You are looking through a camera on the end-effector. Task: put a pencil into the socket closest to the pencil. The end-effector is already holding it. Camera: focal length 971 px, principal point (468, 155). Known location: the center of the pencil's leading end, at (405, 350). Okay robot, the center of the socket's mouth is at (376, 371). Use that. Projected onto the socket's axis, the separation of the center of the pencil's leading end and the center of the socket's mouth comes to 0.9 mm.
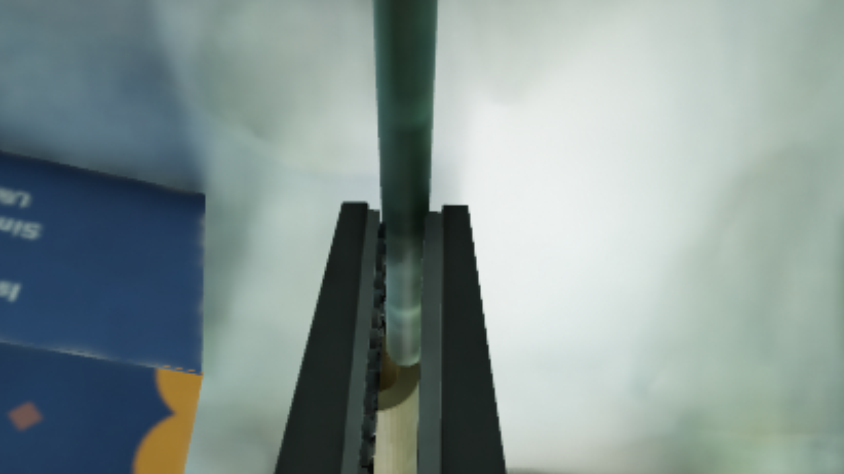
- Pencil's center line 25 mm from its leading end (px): (405, 304)
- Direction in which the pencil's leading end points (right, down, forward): [-0.06, 0.55, 0.84]
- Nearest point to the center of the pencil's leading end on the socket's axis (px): (376, 369)
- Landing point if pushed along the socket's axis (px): (405, 352)

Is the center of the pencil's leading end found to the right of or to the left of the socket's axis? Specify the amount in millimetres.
6.7 mm right

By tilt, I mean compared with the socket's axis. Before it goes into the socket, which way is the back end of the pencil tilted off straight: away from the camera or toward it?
The back end is tilted 9.3° toward the camera.

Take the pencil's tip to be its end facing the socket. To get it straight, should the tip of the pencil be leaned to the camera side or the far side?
Lean it 9.3° to the camera side.

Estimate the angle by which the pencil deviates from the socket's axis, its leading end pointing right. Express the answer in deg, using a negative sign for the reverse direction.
-0.1

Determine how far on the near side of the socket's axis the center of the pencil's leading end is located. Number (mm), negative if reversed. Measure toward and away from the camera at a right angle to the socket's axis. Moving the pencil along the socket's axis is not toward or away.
-4.3
